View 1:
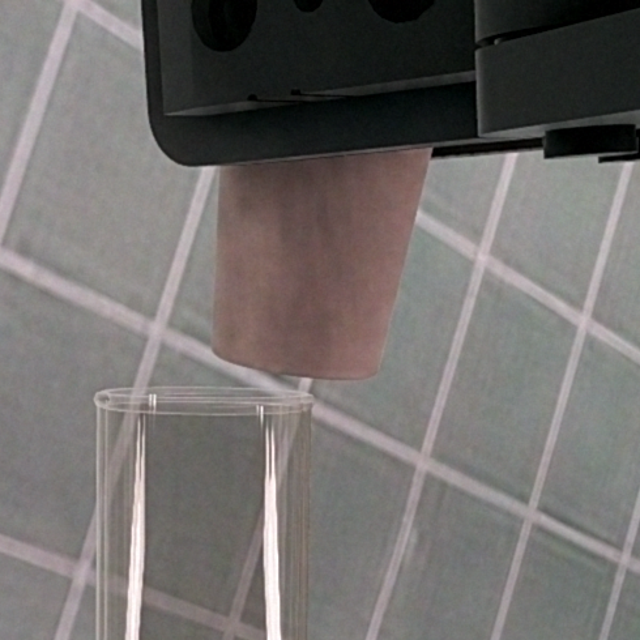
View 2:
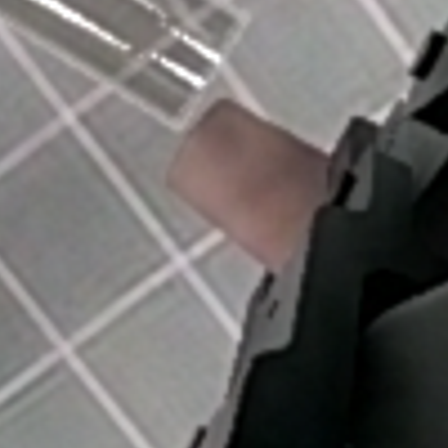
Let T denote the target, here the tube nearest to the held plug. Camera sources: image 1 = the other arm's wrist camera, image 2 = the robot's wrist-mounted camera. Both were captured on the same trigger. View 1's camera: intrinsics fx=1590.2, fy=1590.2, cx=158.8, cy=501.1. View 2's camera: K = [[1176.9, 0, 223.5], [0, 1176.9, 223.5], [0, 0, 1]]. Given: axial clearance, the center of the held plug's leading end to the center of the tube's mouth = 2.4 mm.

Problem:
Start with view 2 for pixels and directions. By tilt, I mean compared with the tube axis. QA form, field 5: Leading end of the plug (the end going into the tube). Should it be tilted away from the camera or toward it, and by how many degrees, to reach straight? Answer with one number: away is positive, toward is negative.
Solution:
-9°
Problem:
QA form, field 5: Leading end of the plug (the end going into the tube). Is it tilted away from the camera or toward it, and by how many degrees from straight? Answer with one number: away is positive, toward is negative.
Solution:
9°
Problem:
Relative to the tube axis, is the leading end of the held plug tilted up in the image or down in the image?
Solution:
up
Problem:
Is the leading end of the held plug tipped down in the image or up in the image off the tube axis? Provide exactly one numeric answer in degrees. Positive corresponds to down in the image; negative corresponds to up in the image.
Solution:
-2
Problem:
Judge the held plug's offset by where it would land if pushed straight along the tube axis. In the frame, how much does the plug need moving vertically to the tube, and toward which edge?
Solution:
9.6 mm, toward the top edge
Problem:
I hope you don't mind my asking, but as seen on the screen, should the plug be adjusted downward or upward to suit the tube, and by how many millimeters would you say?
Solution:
Upward, 9.6 mm
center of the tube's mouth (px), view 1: (204, 393)
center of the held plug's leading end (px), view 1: (293, 364)
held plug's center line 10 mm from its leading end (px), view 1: (309, 255)
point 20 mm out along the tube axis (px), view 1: (207, 163)
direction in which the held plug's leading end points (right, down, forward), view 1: [-0.12, 0.96, 0.24]
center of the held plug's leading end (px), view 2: (193, 140)
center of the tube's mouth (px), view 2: (214, 74)
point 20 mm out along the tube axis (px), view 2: (334, 148)
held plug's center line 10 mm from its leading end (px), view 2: (252, 180)
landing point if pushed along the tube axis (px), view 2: (179, 131)
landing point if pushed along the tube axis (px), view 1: (293, 391)
